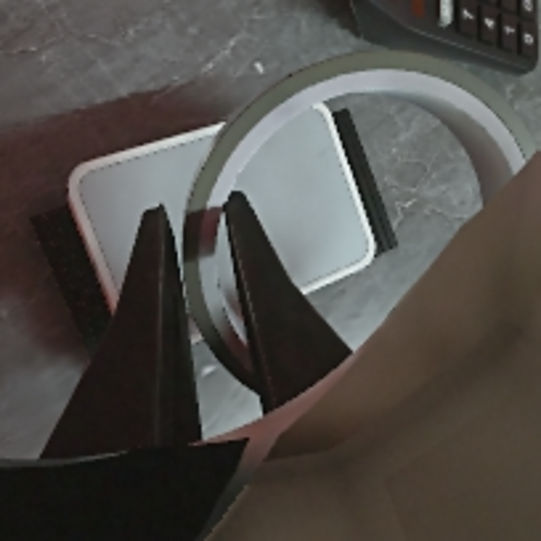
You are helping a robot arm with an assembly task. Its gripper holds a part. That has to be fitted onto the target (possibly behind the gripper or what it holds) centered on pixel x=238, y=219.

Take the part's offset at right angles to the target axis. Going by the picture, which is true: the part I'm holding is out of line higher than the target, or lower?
lower
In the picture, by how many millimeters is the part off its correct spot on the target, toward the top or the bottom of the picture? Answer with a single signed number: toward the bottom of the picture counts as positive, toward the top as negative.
+13.4 mm
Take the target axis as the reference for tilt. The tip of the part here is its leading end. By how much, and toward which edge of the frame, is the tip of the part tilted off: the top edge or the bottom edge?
15° toward the top edge
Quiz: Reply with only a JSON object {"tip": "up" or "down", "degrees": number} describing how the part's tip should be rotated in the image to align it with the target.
{"tip": "down", "degrees": 15}
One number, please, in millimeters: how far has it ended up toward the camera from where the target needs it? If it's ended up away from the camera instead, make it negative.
-13.6 mm
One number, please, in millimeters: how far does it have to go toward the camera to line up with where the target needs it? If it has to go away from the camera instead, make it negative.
+13.6 mm
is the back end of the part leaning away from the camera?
no
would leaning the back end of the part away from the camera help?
yes
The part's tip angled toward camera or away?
away
